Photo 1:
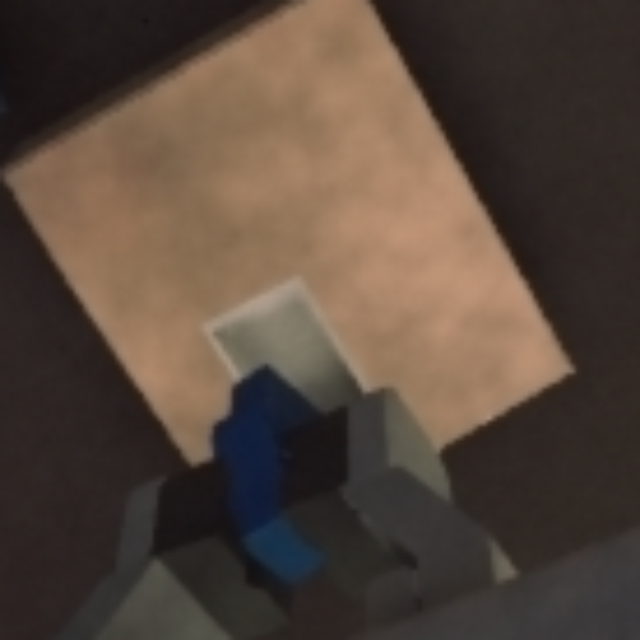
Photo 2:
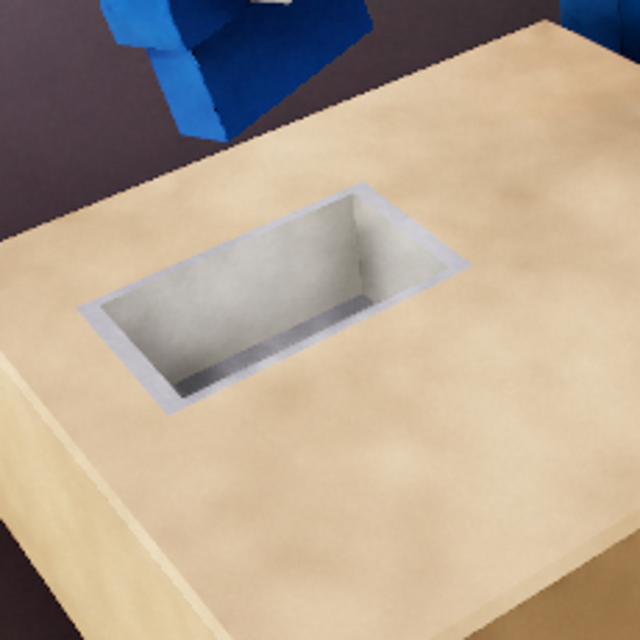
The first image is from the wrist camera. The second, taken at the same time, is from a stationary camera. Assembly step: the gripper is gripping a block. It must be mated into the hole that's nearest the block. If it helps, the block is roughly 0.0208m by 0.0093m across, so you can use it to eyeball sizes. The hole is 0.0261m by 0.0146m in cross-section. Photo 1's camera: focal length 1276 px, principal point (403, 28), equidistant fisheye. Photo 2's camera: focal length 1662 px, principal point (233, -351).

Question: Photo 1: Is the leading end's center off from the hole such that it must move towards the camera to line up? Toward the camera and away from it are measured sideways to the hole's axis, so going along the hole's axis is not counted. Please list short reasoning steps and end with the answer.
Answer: Photo 1: leading end at (293, 413), hole at (298, 378)
Photo 2: leading end at (280, 79), hole at (276, 286)
Let g be the gap along the axis, d the offset away from photo 1's camera, and s the offset to the right in photo 1
s ≈ -1.6 mm
In photo 1 it looks 4.6 mm out along the axis: 0.39 g + 0.92 d + 0.01 s = 4.6
In photo 2 it looks 15.5 mm out along the axis: 0.83 g - 0.07 d - 0.55 s = 15.5
Solving: g = 17.4 mm, d = -2.4 mm
=> no
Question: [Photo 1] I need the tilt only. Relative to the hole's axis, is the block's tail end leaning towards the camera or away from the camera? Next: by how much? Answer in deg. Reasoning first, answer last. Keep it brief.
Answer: If it were straight, the block would be seen about 24° from end-on
It's seen about 39° from end-on
Its tail end leans 39 - 24 = 15° away from the camera, so its leading end points towards the camera
=> away, 15°
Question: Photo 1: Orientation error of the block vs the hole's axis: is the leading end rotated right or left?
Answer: right
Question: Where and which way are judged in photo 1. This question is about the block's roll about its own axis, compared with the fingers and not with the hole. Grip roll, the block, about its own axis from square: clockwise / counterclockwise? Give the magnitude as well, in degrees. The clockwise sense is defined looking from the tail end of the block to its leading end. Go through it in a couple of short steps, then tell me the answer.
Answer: Across its leading end, its midline runs from (276, 425) to (310, 401)
Square in the fingers, that would run from (273, 421) to (313, 404)
So it's rolled about 12° counterclockwise
=> counterclockwise, 12°
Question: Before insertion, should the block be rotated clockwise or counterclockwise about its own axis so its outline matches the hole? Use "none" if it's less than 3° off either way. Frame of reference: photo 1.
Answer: clockwise
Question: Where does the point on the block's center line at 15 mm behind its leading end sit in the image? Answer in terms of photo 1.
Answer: (291, 487)
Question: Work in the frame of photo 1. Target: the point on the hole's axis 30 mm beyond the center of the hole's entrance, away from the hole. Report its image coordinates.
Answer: (314, 467)
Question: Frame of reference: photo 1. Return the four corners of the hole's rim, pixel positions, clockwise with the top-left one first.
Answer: (212, 332), (297, 284), (382, 422), (300, 467)
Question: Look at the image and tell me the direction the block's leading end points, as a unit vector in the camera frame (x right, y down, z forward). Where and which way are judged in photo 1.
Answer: [-0.05, -0.38, 0.93]
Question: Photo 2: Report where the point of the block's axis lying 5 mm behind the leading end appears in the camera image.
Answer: (258, 24)
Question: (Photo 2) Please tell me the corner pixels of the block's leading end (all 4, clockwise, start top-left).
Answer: (178, 135), (325, 23), (377, 26), (229, 143)
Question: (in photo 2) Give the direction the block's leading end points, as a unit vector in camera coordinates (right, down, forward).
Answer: [0.36, 0.92, 0.13]
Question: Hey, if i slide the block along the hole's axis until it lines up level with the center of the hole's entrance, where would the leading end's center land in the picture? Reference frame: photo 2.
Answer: (300, 270)
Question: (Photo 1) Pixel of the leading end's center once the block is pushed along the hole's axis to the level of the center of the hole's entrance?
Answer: (286, 366)
